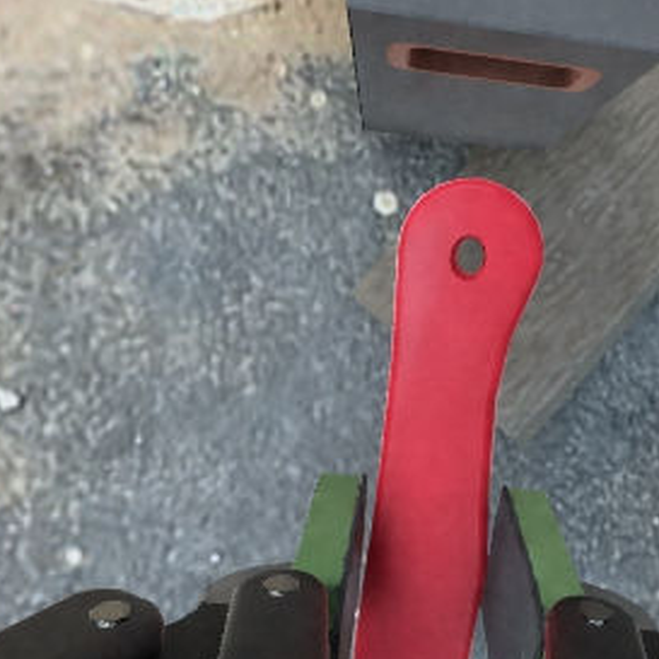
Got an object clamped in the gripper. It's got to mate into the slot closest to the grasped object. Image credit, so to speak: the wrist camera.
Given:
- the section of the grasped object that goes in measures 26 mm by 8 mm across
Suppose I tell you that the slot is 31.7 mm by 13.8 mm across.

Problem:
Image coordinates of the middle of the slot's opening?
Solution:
(492,69)
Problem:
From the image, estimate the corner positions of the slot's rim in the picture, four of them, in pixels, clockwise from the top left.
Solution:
(407,45), (586,70), (567,89), (404,67)
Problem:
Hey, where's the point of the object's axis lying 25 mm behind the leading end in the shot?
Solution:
(462,317)
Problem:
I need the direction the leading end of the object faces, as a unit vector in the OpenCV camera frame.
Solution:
[0.14, -0.99, -0.06]
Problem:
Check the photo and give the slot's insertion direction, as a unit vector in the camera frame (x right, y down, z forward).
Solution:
[0.11, -0.99, 0.05]
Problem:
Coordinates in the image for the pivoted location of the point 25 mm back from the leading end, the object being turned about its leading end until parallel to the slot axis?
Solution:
(467,319)
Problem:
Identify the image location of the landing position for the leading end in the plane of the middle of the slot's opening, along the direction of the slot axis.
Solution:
(493,64)
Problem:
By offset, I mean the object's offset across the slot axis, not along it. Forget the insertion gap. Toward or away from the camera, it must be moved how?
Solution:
Away from the camera
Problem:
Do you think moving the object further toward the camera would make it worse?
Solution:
Yes
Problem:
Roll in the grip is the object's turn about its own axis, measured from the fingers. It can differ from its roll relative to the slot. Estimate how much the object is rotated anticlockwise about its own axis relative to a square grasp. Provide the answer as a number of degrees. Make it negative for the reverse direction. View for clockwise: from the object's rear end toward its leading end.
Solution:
+10
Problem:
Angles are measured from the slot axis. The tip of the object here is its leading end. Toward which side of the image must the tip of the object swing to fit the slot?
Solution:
Left
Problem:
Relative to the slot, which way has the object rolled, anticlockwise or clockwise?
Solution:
anticlockwise
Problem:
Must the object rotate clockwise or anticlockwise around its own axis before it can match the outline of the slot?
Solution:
clockwise
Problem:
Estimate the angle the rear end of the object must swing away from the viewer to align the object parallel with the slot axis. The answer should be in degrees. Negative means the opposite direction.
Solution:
-6
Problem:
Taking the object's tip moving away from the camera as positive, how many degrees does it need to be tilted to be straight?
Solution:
6°
